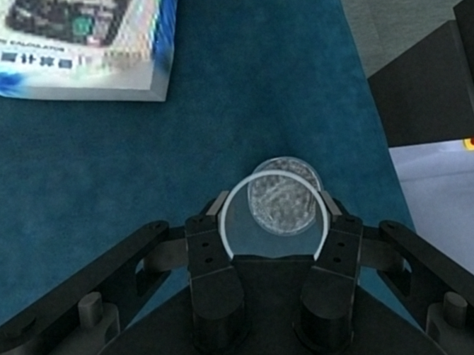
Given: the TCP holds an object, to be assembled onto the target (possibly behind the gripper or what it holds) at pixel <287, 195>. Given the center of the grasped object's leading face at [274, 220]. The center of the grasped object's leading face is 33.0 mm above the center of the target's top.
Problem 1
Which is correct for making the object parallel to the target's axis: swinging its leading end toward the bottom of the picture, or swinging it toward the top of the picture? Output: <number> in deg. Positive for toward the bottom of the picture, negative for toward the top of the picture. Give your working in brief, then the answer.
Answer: Leading end at [274, 220]
10 mm back along its center line: [274, 226]
If it were straight, that would be at [276, 225]
The difference has a component of 1.3 px toward the bottom of the picture
At about 1.95 px/mm, that's 1.3 / 1.95 = 0.7 mm
Its back end leans asin(0.7 / 10) = 4° that way, so its leading end points toward the top of the picture
Final answer: 4
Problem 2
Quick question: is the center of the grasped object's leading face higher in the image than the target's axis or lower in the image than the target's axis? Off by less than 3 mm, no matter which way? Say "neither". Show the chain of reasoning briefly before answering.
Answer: Leading end at [274, 220], target at [287, 195]
Gap along the axis ≈ 33.0 mm
Pushed straight on, it lands at [268, 208]
Its miss has a component of 13.0 px toward the bottom of the picture
Scale that way ≈ 1.4 px/mm
Offset = 13.0 / 1.4 = 9.3 mm
Final answer: Lower
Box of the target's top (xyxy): [248, 156, 324, 236]
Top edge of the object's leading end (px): [274, 168]
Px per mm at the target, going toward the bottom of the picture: 1.4
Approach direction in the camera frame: [-0.13, 0.13, 0.98]
